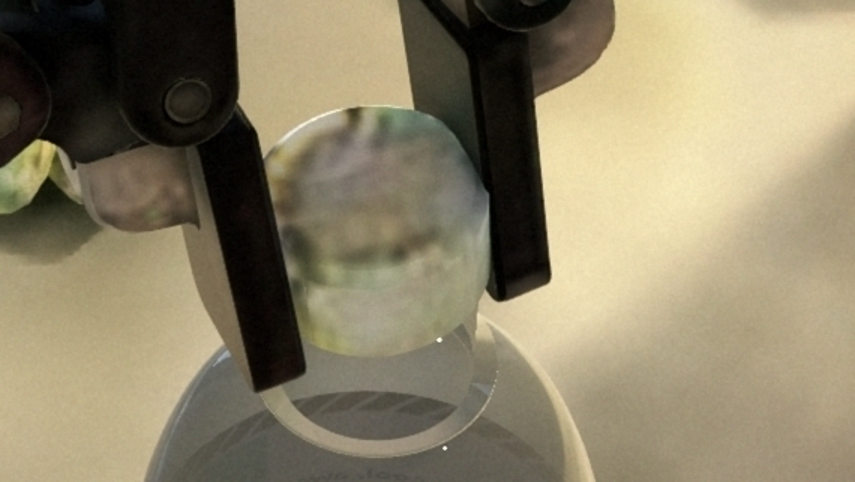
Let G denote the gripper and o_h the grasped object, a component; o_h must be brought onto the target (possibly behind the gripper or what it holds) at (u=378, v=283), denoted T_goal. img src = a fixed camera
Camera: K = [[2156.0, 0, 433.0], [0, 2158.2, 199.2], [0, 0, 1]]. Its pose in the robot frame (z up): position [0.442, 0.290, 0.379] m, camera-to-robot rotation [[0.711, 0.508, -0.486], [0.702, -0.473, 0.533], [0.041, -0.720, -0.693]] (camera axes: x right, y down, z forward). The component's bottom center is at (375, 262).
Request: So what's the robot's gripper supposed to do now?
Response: Tilt the component's tail end 4° right and 6° farther from the camera, pivoting on its bottom. Then slide it straight on.

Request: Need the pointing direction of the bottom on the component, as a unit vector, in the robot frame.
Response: [-0.02, 0.14, -0.99]

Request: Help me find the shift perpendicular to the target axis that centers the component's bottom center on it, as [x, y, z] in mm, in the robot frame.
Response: [0.2, 0.5, 0.0]

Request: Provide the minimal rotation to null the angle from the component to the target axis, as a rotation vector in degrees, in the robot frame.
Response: [-8, -1, 0]

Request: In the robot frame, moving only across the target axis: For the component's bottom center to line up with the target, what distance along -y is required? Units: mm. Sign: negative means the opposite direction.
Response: -0.5
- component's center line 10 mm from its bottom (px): (370, 208)
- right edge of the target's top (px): (480, 286)
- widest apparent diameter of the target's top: 202 px
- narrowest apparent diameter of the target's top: 145 px
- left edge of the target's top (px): (276, 280)
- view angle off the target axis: 44°
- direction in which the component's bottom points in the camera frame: [0.04, 0.64, 0.77]
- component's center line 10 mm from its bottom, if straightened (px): (377, 201)
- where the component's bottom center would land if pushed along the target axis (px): (374, 285)
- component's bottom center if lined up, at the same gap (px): (379, 261)
